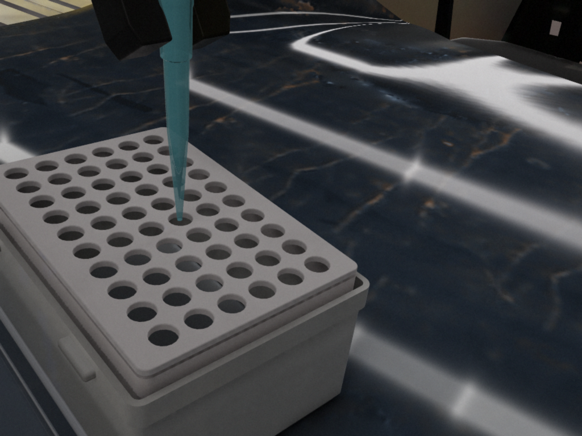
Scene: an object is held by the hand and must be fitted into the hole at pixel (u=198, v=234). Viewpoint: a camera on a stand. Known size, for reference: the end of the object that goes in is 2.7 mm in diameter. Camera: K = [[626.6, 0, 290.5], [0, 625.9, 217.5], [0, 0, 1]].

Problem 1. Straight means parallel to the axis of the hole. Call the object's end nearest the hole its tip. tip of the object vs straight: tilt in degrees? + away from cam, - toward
+2.3°
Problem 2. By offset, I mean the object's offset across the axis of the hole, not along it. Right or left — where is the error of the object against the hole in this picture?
Left
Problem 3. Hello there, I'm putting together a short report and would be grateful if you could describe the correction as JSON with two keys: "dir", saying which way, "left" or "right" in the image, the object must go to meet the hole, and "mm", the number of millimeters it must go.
{"dir": "right", "mm": 6}
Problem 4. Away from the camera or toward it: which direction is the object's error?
Away from the camera.
